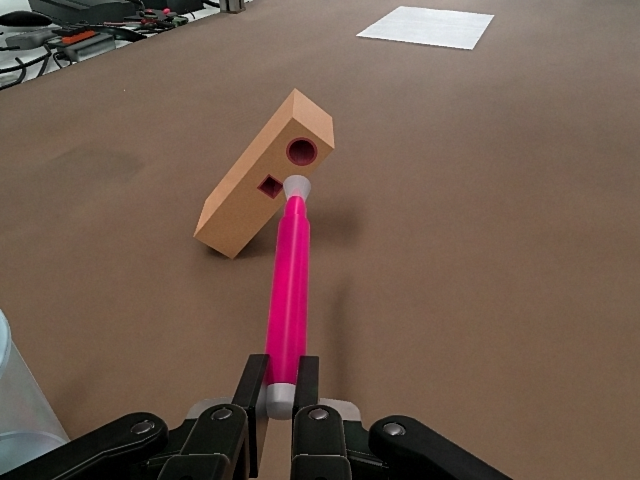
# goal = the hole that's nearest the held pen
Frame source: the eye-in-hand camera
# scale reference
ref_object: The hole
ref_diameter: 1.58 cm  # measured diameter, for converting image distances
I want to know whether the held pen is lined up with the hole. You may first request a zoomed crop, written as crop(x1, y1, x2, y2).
crop(220, 80, 390, 250)
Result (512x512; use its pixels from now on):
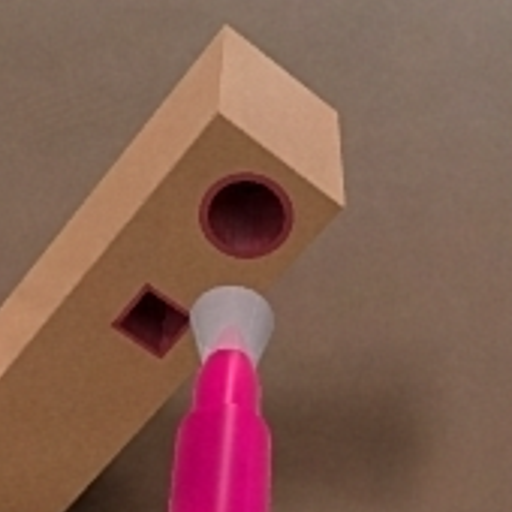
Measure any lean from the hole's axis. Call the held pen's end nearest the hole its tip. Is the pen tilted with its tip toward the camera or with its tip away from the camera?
It's tilted 4° with its tip toward the camera.
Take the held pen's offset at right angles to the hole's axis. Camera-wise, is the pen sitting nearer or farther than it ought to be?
nearer
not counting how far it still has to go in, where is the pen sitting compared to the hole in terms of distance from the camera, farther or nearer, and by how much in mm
nearer, 2.4 mm
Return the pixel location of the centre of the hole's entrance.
(246, 216)
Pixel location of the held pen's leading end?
(232, 314)
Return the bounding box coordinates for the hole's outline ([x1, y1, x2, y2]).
[207, 180, 284, 251]
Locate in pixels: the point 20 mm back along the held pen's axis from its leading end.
(227, 382)
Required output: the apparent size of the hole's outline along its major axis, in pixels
77
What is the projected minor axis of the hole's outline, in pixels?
70
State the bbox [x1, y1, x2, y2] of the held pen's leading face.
[193, 282, 271, 346]
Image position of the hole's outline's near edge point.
(248, 180)
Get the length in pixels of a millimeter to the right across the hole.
4.9
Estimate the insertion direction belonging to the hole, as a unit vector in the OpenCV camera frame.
[-0.01, -0.61, 0.79]
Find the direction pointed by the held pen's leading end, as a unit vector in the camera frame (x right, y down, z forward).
[0.00, -0.66, 0.75]
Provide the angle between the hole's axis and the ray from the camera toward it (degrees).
27
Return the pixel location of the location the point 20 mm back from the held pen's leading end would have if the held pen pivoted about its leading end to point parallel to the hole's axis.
(229, 376)
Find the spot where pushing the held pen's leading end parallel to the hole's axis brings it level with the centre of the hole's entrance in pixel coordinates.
(238, 205)
